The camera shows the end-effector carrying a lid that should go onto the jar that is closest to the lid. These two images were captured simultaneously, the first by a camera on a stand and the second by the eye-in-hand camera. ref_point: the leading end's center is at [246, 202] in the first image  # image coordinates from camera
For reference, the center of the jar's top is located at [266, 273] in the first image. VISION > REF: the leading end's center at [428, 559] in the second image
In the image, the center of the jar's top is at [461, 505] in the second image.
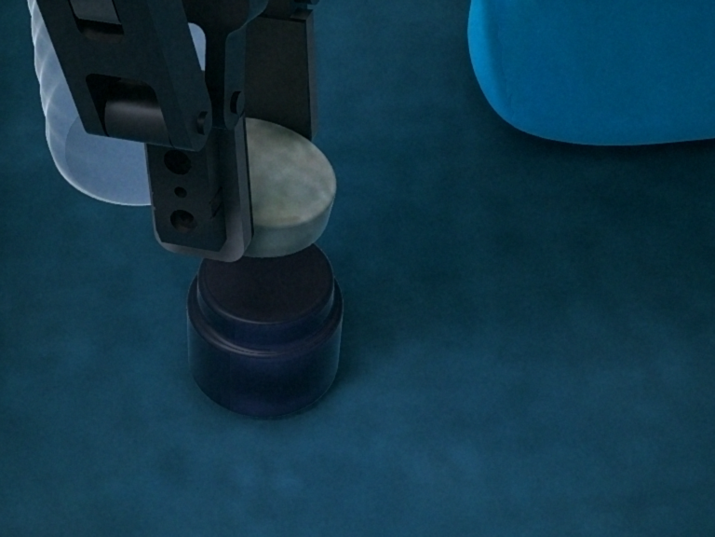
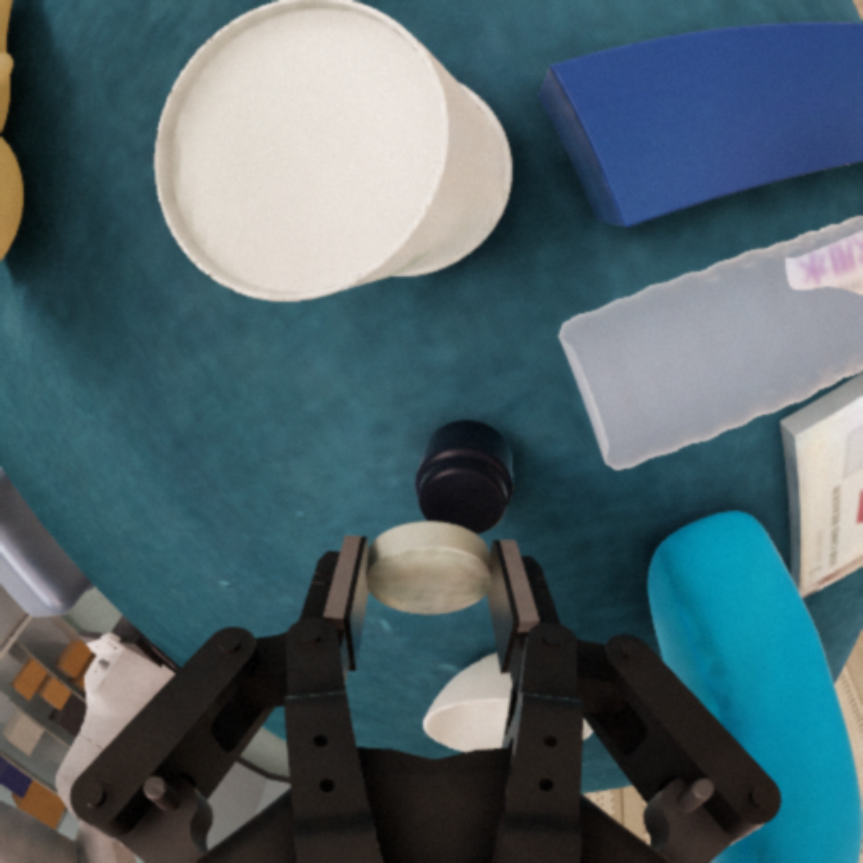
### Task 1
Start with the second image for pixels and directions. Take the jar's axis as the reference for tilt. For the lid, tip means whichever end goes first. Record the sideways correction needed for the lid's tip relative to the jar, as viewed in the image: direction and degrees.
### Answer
Right, 9°
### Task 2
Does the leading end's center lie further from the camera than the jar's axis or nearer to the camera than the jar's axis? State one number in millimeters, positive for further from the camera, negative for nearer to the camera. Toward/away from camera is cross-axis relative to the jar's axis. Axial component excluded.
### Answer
-2
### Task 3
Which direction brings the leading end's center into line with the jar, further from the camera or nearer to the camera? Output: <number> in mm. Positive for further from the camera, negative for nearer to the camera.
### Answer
+2
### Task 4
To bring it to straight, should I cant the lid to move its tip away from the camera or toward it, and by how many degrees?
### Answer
Tip away from the camera, 7°
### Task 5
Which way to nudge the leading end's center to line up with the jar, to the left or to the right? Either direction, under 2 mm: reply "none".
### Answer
Right
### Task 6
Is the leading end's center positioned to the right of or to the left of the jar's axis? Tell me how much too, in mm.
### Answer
8 mm left
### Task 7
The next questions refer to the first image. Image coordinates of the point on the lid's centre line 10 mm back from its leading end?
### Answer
[254, 170]
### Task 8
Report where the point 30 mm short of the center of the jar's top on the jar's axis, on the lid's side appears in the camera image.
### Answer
[268, 190]
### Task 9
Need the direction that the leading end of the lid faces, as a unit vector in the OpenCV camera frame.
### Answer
[-0.22, 0.73, 0.65]
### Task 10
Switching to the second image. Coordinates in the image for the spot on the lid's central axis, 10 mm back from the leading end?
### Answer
[428, 585]
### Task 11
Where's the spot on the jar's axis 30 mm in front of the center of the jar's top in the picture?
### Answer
[453, 562]
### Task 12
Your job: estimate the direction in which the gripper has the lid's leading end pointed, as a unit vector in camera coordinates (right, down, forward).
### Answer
[-0.01, -0.61, 0.79]
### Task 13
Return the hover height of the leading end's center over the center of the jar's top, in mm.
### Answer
33
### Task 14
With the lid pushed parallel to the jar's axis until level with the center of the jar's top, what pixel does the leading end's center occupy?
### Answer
[441, 497]
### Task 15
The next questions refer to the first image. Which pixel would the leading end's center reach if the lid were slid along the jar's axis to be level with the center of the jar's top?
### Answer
[244, 292]
